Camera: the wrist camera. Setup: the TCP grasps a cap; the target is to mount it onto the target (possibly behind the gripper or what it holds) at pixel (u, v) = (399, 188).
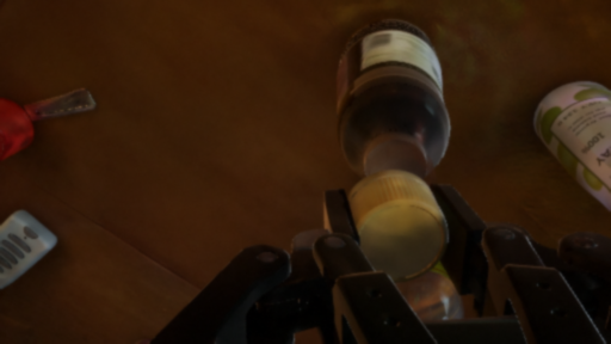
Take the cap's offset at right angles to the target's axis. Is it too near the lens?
No
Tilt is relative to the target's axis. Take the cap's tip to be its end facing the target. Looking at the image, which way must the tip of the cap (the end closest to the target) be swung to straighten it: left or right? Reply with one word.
right
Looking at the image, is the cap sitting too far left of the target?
Yes
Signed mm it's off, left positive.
4.8 mm
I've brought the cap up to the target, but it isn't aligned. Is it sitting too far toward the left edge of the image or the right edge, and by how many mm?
The left edge, 4.8 mm
